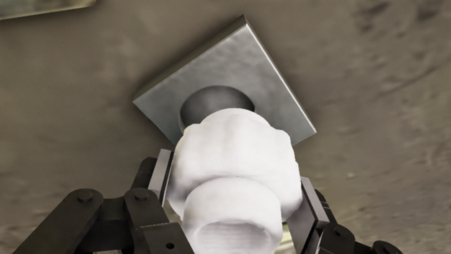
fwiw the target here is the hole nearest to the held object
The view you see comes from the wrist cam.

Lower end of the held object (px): [234, 135]
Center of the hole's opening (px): [217, 120]
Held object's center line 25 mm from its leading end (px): [233, 169]
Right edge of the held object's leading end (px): [271, 134]
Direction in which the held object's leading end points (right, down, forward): [0.04, -0.67, 0.74]
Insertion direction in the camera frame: [-0.05, -0.55, 0.84]
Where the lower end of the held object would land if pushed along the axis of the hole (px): [233, 127]
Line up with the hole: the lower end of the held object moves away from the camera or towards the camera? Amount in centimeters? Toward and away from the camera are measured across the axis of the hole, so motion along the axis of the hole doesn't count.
0.55 cm towards
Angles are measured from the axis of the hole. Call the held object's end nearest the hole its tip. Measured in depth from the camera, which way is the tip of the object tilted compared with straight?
Toward the camera
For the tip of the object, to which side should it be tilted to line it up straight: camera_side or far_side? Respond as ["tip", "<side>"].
["tip", "far_side"]
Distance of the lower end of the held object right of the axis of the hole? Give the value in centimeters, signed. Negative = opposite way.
0.87
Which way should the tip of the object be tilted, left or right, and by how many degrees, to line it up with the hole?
Left, 6 degrees
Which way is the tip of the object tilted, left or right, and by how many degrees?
Right, 6 degrees
